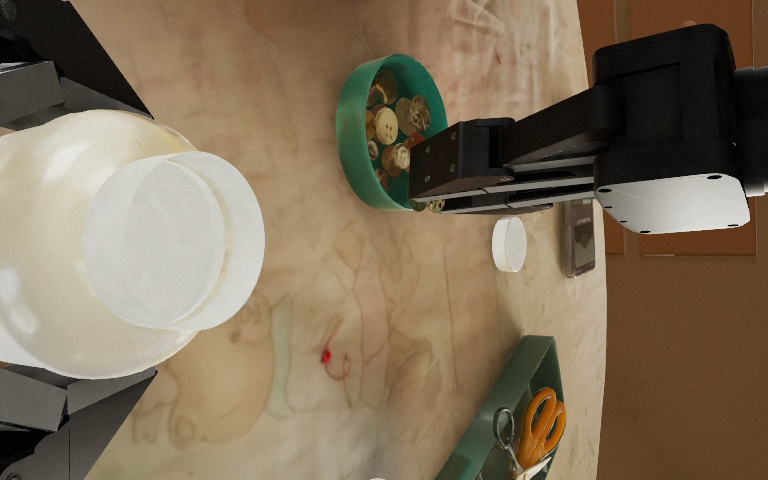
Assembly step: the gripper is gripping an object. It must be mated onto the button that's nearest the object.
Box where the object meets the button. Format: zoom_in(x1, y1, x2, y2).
zoom_in(330, 120, 470, 260)
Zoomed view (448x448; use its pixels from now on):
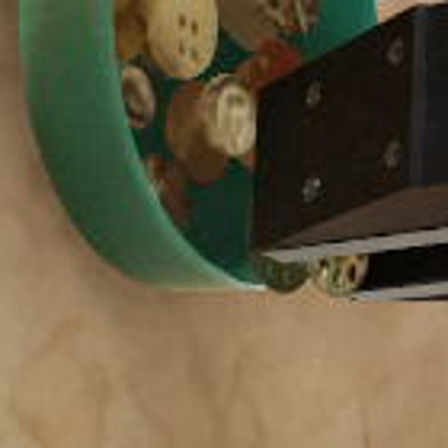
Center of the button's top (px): (161,206)
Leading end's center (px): (282,230)
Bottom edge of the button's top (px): (164,258)
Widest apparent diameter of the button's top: 104 px
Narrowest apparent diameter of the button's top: 60 px
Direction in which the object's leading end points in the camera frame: [-0.80, -0.07, 0.59]
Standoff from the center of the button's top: 30 mm
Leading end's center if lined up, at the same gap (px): (310,195)
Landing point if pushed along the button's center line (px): (131,239)

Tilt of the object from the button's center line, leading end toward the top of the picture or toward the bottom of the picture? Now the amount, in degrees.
Up, 4°

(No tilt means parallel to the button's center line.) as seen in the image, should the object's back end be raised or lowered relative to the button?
it should be raised.

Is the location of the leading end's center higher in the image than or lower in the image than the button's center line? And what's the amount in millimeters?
Lower, 5 mm

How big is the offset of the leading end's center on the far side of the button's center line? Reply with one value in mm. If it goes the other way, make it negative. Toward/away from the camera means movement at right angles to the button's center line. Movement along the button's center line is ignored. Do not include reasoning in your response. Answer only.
-9

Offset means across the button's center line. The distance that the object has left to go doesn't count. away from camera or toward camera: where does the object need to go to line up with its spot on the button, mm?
away from camera, 9 mm
